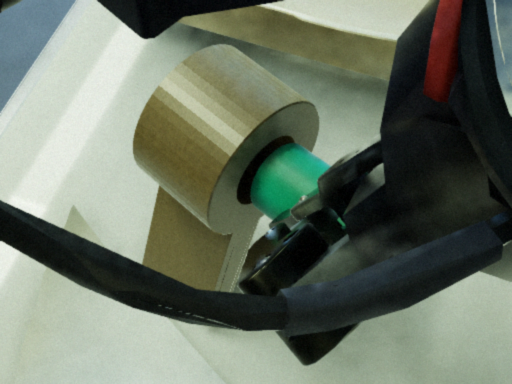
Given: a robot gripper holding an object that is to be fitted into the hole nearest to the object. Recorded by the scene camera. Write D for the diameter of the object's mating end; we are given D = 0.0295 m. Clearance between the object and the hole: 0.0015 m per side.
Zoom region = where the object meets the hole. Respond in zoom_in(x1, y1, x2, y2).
zoom_in(190, 100, 380, 290)
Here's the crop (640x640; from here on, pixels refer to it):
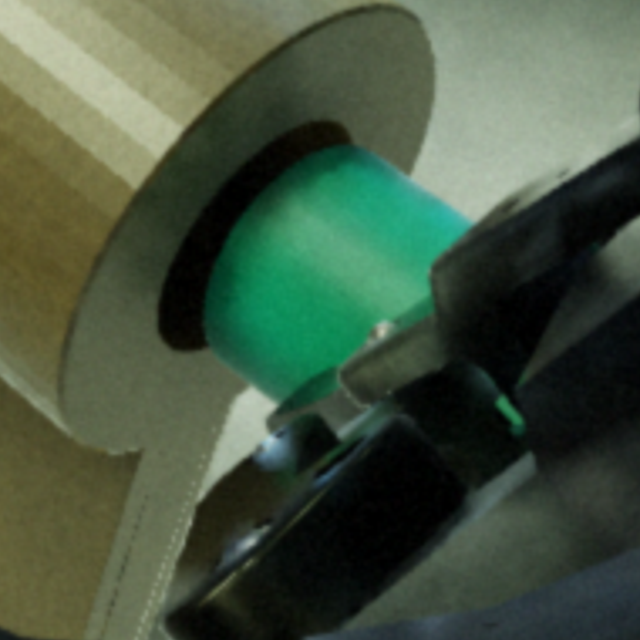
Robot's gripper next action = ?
Swing the object's rear end 2 degrees toward the bottom of the picture and 9 degrees further from the camera, pivoting on its leading end. Move the object 4 mm further from the camera. Then slide it straight in.
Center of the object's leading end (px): (295, 257)
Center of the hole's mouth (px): (257, 237)
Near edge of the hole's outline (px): (210, 200)
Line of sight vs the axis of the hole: 66 degrees
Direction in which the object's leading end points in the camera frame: [-0.68, -0.50, 0.53]
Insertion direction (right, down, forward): [-0.71, -0.58, 0.40]
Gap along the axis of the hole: 7 mm
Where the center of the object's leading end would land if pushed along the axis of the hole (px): (251, 222)
